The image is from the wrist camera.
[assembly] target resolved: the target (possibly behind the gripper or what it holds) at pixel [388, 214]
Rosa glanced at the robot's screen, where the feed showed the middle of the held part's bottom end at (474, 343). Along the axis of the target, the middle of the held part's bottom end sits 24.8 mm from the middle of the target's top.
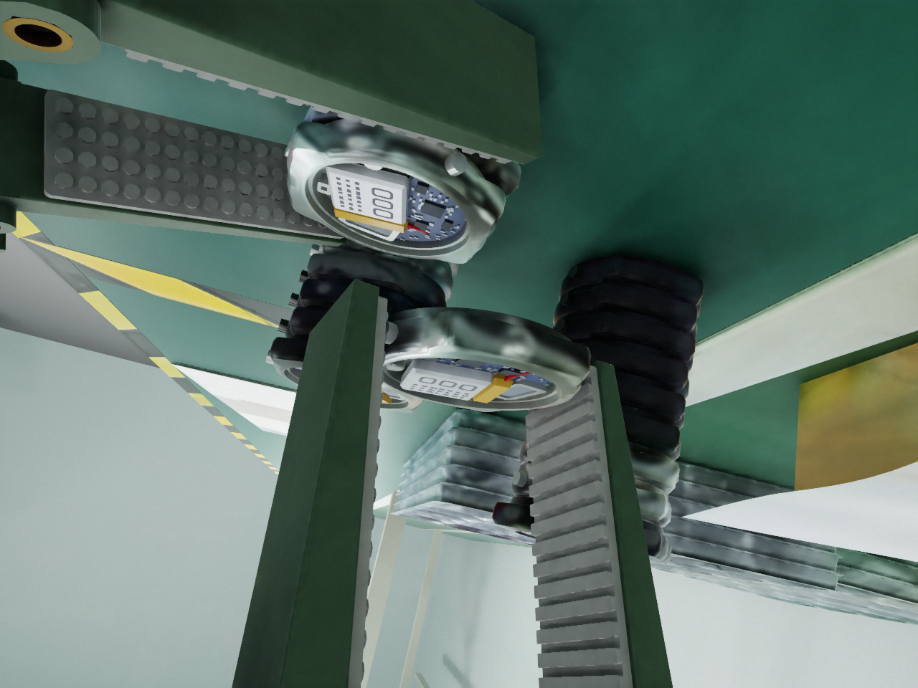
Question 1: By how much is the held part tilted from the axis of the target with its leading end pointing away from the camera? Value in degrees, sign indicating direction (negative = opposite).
1
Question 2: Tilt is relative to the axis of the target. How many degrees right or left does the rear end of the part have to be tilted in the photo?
5° left.
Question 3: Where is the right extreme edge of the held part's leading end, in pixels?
(572, 359)
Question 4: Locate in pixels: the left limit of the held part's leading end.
(373, 327)
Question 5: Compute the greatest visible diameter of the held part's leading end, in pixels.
204 px
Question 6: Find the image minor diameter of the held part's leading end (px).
65 px
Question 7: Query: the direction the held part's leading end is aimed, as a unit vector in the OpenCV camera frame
[0.12, -0.94, 0.31]
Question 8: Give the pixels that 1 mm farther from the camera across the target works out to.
2.1
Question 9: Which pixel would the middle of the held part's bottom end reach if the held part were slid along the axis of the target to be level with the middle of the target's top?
(497, 240)
